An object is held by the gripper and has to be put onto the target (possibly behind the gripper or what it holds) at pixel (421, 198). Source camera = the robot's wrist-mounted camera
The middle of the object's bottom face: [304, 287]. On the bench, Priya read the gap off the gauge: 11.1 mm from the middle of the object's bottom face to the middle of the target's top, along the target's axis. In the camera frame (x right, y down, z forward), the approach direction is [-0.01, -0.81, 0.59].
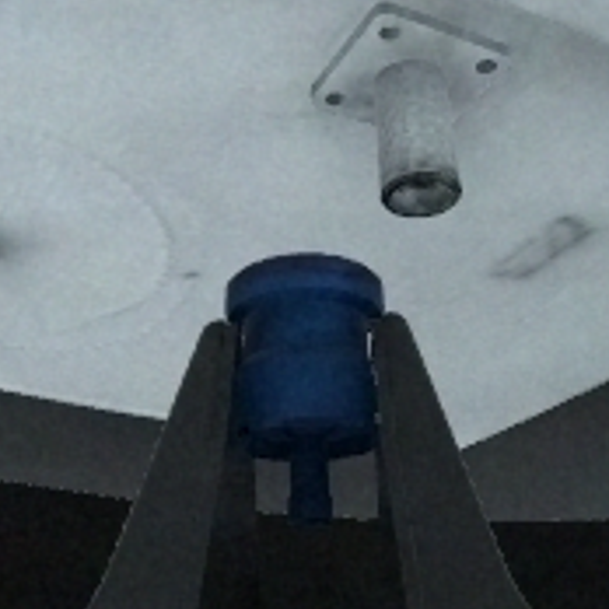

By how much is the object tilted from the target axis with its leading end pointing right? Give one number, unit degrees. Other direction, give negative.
-1

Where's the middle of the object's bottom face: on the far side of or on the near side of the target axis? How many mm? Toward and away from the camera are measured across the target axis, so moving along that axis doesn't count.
4 mm to the near side

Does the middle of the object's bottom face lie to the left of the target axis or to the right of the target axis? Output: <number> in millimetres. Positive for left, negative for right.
12

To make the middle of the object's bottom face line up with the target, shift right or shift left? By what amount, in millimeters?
12 mm right

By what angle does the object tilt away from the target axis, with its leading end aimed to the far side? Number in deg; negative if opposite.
0

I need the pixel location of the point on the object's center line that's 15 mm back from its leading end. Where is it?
[308, 445]

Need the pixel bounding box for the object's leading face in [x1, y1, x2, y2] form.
[225, 250, 382, 319]

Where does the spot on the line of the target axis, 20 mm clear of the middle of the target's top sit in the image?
[437, 385]

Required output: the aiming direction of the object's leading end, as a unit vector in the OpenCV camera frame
[-0.02, -0.81, 0.59]

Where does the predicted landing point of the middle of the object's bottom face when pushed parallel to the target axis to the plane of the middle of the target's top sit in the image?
[303, 185]
